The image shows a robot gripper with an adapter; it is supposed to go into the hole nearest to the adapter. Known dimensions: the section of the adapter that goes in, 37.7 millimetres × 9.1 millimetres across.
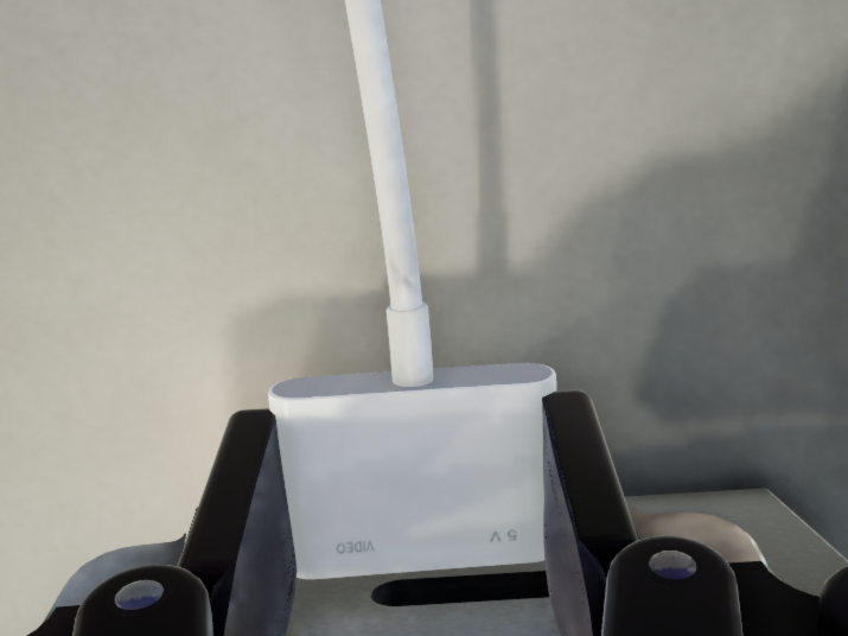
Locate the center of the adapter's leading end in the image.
[423, 556]

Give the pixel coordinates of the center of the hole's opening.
[510, 585]

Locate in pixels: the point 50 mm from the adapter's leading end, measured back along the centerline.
[403, 197]

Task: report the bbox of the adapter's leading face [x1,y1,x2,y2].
[286, 533, 557, 580]

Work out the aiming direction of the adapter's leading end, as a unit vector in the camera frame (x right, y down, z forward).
[0.04, 0.96, 0.29]

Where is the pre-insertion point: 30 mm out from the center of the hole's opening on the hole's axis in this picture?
[497, 372]

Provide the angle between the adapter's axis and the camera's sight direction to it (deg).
61°

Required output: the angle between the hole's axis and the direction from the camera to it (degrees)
69°

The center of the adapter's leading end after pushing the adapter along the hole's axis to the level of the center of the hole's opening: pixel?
[425, 591]

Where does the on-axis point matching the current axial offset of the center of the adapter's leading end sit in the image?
[508, 550]

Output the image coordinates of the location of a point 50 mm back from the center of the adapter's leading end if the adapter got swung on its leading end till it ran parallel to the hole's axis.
[398, 193]

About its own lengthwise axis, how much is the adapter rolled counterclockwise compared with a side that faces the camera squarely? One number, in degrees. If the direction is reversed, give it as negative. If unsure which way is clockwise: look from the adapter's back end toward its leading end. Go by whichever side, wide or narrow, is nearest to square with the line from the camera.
+1

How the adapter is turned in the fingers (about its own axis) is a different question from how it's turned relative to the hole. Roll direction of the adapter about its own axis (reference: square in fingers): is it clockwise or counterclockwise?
Counterclockwise

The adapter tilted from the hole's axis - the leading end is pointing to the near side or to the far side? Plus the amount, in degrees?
Far side, 11°

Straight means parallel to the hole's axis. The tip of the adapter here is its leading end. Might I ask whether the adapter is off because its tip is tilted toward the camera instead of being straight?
No

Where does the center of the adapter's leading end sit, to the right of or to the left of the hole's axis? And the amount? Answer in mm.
Left, 12 mm

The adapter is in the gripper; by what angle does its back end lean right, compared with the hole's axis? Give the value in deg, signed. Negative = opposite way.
+1

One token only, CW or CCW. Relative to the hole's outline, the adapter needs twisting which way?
CW

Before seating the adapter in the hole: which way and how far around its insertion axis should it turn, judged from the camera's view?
clockwise 4°
